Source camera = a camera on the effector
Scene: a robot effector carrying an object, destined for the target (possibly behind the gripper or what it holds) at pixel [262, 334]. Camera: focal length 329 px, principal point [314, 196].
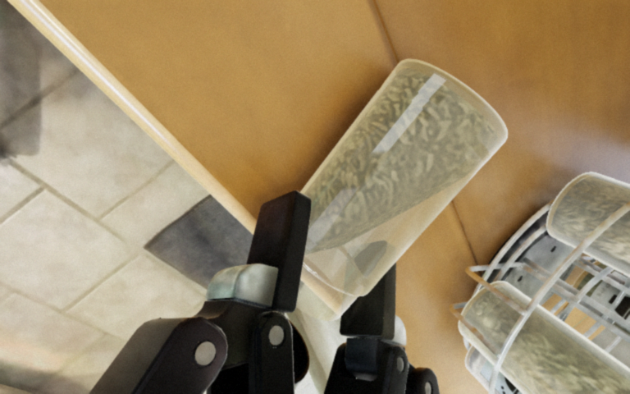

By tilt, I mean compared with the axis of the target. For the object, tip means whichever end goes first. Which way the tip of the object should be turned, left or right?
It should be turned to the right.
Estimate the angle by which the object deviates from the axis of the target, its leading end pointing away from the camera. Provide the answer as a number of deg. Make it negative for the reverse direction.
3
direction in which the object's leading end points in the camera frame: [-0.60, 0.77, 0.22]
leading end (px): [302, 279]
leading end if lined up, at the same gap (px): [299, 281]
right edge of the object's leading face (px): [342, 313]
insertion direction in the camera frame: [-0.56, 0.81, 0.17]
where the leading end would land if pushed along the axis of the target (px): [266, 330]
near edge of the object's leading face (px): [287, 300]
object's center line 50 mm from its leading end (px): [385, 180]
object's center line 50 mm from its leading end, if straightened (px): [377, 174]
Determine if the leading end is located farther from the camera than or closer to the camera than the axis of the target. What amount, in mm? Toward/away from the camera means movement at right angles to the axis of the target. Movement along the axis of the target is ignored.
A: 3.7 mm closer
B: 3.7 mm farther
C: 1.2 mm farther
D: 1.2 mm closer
B
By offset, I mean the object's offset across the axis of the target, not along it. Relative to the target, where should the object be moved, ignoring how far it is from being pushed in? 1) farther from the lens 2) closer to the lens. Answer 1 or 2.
2
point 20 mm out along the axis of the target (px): [289, 295]
